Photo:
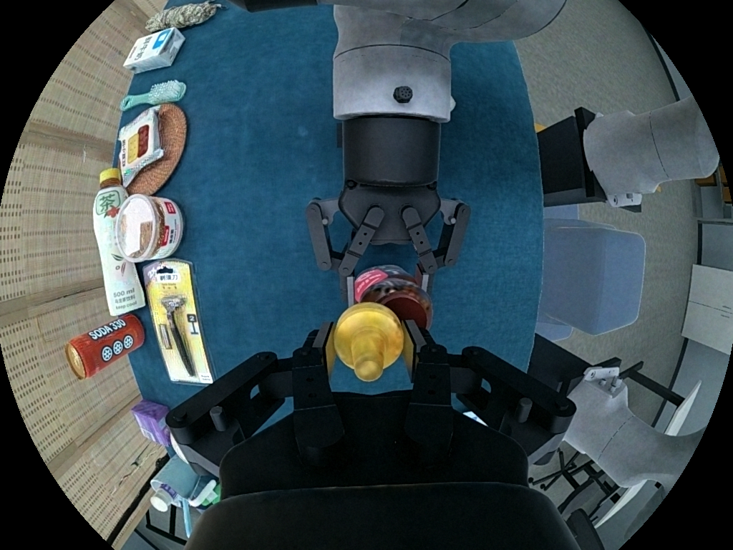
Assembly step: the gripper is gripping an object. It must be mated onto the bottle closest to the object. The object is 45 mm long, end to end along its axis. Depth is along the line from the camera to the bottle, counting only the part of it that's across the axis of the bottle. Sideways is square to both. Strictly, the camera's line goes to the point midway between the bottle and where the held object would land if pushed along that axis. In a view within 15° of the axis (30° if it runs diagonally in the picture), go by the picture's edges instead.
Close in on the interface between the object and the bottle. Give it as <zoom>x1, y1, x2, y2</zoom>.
<zoom>280, 220, 460, 400</zoom>
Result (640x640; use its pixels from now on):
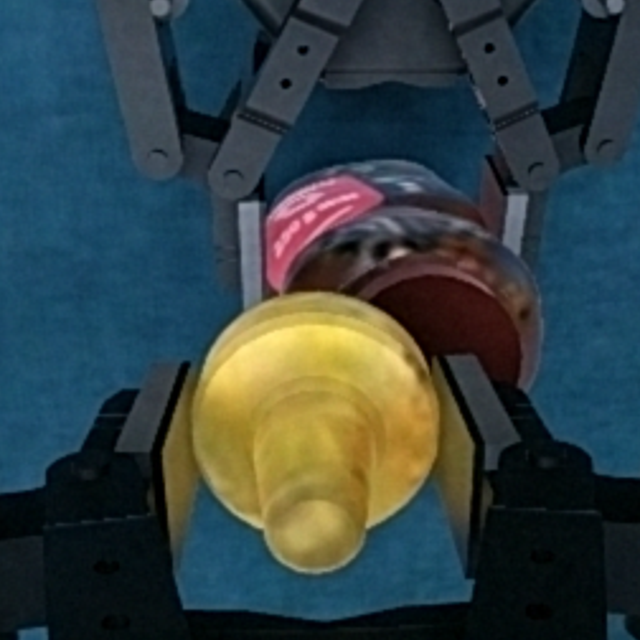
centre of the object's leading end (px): [314, 402]
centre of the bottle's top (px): [431, 366]
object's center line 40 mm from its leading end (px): [316, 506]
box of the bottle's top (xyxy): [337, 275, 521, 451]
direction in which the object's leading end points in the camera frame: [0.00, -0.14, 0.99]
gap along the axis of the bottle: 12 mm
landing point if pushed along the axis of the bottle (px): [310, 379]

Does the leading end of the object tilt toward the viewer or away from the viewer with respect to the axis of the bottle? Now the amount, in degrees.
away, 1°

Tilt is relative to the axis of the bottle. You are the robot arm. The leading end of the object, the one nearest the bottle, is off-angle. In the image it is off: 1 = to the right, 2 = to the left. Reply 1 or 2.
1

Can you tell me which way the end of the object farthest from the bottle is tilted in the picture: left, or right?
Left

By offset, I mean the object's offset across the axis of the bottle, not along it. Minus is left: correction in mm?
23 mm

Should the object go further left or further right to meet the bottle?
right
